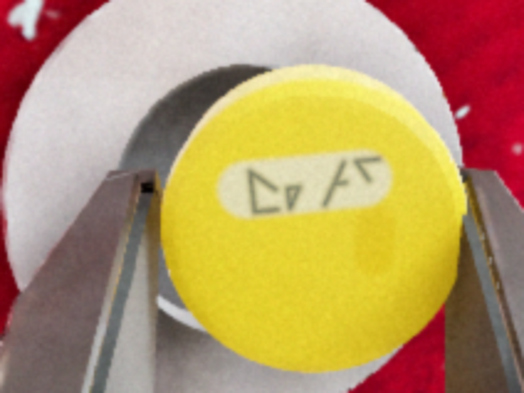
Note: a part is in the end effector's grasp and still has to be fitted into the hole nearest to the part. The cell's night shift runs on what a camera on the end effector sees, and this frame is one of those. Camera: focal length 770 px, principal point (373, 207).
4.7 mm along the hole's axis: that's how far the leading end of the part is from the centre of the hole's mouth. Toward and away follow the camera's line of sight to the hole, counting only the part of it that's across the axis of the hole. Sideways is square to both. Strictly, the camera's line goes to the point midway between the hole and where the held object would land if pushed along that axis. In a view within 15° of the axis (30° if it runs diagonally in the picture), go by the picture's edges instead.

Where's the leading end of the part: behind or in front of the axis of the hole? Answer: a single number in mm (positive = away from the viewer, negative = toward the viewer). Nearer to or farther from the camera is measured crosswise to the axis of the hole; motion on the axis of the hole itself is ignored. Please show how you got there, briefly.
Leading end at (314, 204), hole at (258, 204)
Gap along the axis ≈ 4.7 mm
Pushed straight in, it lands at (303, 199)
Its miss has a component of 36.7 px away from the viewer
Scale that way ≈ 8.22 px/mm
Offset = 36.7 / 8.22 = 4.5 mm
Answer: +4.5
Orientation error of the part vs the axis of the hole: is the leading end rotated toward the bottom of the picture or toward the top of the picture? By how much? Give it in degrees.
up, 13°
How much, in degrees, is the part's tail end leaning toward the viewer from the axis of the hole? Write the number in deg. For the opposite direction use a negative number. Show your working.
Leading end at (314, 204)
10 mm back along its center line: (317, 230)
If it were straight, that would be at (343, 218)
The difference has a component of 15.6 px toward the viewer
At about 9.3 px/mm, that's 15.6 / 9.3 = 1.7 mm
Its tail end leans asin(1.7 / 10) = 10° that way, so its leading end points away from the viewer
Answer: +10
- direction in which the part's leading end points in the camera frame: [-0.10, -0.26, 0.96]
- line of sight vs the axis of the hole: 15°
